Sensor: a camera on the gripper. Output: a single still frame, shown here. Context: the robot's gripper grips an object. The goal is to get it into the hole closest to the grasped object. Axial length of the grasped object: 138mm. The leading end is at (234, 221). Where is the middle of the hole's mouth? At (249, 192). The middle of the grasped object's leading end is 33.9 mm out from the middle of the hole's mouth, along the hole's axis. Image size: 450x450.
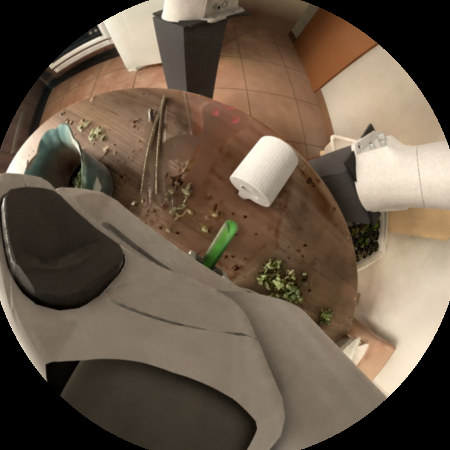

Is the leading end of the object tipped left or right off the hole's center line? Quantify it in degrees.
Left, 3 degrees
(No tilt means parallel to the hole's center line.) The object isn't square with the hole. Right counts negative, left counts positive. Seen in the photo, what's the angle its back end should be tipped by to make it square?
3°
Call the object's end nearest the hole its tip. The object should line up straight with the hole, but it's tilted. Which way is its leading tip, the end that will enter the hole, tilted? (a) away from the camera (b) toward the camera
a
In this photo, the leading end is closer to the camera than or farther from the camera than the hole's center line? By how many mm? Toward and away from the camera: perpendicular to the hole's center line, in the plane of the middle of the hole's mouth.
Can't tell exactly from this view: somewhere between 1 mm closer and 17 mm farther. A closer look or another angle would help.
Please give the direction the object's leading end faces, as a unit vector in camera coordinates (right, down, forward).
[0.54, -0.83, 0.15]
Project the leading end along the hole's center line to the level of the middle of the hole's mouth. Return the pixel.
(253, 195)
